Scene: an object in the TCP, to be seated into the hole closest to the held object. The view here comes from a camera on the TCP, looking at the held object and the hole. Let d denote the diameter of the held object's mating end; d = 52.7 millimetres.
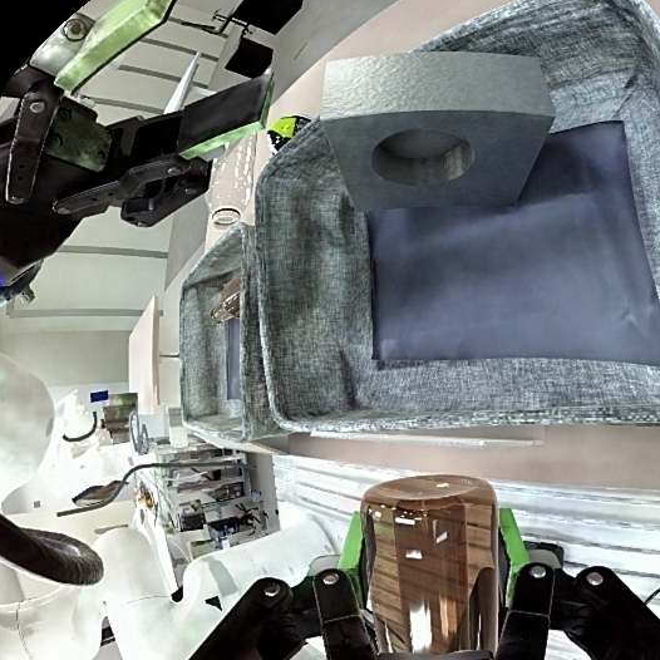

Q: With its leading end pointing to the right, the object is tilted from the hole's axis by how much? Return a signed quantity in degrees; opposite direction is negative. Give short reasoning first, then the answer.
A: Leading end at x=427, y=485
50 mm back along its center line: x=434, y=601
If it were straight, that would be at x=433, y=600
The difference has a component of 1.4 px to the right
At about 2.44 px/mm, that's 1.4 / 2.44 = 0.6 mm
Its tail end leans asin(0.6 / 50) = 1° that way, so its leading end points to the left
=> -1
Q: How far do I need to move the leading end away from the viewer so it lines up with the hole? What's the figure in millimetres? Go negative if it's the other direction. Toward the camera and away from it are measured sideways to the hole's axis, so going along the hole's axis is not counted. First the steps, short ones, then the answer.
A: Leading end at x=427, y=485, hole at x=422, y=159
Gap along the axis ≈ 156.7 mm
Pushed straight in, it lands at x=406, y=123
Its miss has a component of 36.7 px toward the viewer
Scale that way ≈ 1.21 px/mm
Offset = 36.7 / 1.21 = 30.3 mm
=> 30.3
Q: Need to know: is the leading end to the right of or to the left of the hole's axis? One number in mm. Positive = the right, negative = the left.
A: -6.2
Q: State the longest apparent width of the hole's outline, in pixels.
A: 104
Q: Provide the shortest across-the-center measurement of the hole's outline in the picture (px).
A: 58
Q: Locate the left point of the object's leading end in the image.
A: x=364, y=488
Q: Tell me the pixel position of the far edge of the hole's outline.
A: x=423, y=185
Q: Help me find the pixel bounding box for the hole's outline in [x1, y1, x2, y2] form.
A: [370, 127, 474, 185]
